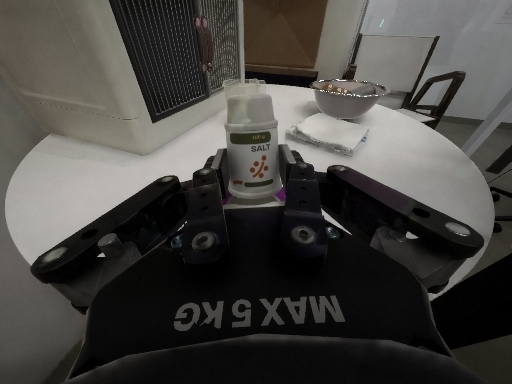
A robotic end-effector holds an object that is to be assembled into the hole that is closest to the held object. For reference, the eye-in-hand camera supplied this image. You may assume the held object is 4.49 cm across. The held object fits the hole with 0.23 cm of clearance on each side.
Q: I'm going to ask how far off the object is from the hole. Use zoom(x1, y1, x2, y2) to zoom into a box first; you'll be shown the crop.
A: zoom(150, 80, 360, 290)
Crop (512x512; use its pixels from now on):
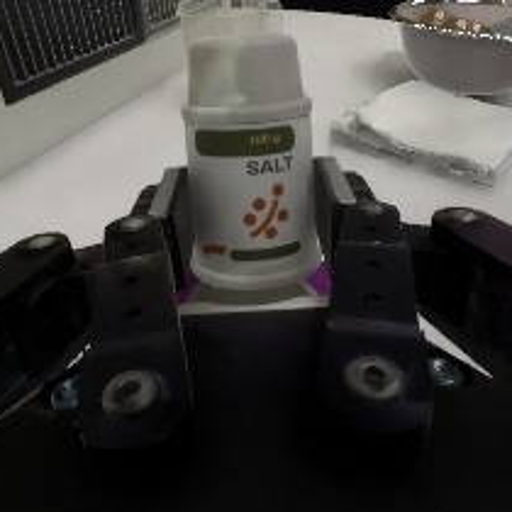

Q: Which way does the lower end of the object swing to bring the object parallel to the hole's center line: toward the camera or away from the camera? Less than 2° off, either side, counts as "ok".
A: away

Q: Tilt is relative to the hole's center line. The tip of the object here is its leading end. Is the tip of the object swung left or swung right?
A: It's swung right.

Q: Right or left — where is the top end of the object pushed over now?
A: It is pushed over to the left.

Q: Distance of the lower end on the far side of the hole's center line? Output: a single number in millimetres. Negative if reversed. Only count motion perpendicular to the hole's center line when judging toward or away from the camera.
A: -4

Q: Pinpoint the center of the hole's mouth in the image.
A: (254,309)

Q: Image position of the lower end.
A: (256,260)

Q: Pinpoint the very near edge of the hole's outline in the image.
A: (252,360)

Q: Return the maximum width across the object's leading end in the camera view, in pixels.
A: 131 px

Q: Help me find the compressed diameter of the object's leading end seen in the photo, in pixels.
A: 55 px

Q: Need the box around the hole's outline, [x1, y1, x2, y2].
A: [190, 268, 317, 360]

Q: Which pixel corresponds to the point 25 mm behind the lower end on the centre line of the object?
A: (251,189)

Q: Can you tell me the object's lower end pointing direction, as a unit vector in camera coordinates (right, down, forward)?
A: [0.05, 0.89, 0.44]

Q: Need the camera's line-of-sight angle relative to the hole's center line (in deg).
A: 44°

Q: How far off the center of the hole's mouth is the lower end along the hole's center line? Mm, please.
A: 29 mm

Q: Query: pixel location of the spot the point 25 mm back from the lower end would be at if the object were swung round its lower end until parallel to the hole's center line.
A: (258,198)
